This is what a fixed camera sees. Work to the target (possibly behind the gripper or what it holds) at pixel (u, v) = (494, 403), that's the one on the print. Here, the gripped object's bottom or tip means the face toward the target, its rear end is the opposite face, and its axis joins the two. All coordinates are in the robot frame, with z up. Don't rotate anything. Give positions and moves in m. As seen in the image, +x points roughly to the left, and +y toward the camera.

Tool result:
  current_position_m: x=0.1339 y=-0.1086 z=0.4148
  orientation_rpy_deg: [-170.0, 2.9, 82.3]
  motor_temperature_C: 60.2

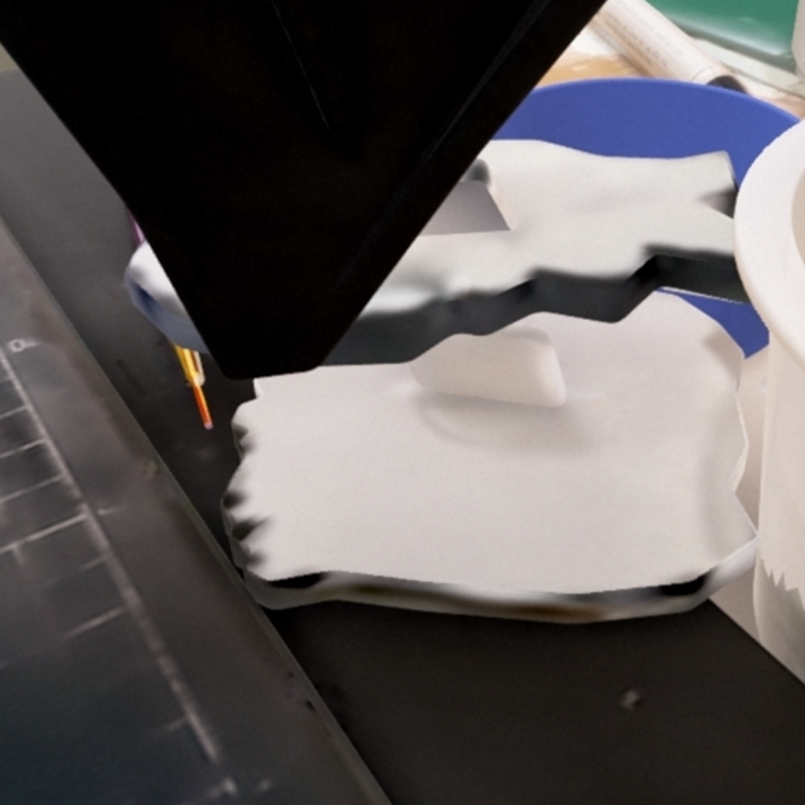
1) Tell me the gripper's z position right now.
0.4148 m
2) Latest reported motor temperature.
60.2 C
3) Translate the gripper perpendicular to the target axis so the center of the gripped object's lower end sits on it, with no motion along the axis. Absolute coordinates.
x=0.1256 y=-0.1136 z=0.4148
